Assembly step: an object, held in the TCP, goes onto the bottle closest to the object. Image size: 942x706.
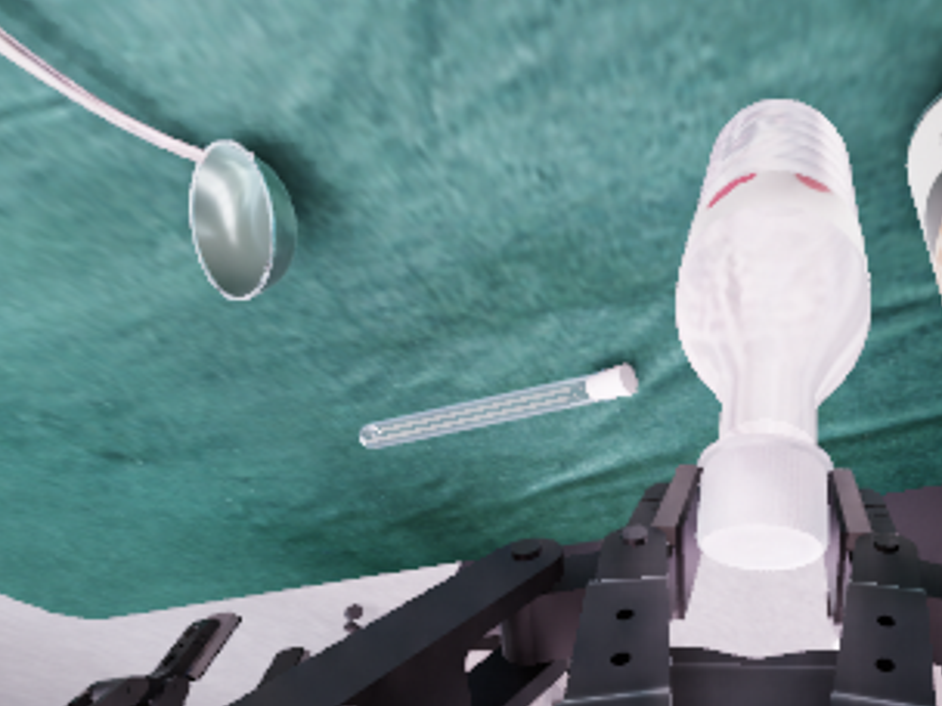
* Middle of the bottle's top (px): (766,454)
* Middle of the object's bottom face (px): (765,468)
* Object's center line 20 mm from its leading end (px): (762,541)
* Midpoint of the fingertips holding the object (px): (764,510)
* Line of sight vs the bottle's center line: 49°
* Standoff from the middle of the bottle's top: 5 mm
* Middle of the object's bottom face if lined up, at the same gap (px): (766,469)
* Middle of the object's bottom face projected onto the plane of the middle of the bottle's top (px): (766,453)
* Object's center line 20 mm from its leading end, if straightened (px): (762,534)
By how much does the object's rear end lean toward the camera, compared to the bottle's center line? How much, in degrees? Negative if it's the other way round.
-10
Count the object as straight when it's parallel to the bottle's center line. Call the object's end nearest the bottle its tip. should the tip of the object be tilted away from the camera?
yes
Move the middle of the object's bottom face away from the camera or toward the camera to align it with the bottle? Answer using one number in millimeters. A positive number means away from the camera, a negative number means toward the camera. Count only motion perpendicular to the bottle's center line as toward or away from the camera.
0
